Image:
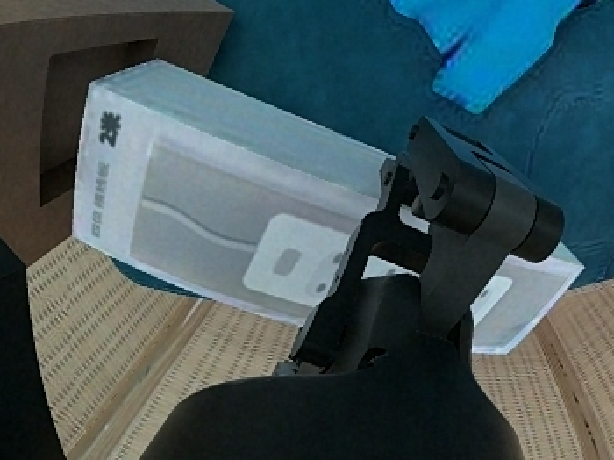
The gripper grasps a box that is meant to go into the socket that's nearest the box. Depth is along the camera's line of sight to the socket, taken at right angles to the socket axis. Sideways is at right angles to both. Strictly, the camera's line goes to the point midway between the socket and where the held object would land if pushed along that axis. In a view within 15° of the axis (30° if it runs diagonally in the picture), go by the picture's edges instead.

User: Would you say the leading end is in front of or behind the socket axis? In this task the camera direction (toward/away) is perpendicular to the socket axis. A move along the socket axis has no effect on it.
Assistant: behind

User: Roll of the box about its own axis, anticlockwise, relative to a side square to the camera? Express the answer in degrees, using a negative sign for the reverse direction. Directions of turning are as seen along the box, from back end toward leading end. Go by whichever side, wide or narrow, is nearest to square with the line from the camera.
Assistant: +32

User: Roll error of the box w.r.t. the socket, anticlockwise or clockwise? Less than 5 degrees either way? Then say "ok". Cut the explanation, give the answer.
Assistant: clockwise

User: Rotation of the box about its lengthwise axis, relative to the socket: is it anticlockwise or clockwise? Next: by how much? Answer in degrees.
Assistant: 6 degrees clockwise

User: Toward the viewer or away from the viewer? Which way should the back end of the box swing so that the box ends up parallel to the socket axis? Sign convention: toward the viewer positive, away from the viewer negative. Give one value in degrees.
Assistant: +7

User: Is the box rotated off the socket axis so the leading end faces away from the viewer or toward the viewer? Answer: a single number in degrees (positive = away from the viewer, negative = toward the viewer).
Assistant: -7
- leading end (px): [110, 142]
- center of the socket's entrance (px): [94, 120]
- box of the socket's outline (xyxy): [39, 37, 159, 208]
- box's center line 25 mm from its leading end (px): [154, 162]
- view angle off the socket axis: 56 degrees
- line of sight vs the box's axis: 68 degrees
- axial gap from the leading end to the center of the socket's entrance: 12.6 mm
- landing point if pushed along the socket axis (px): [94, 128]
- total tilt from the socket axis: 15 degrees
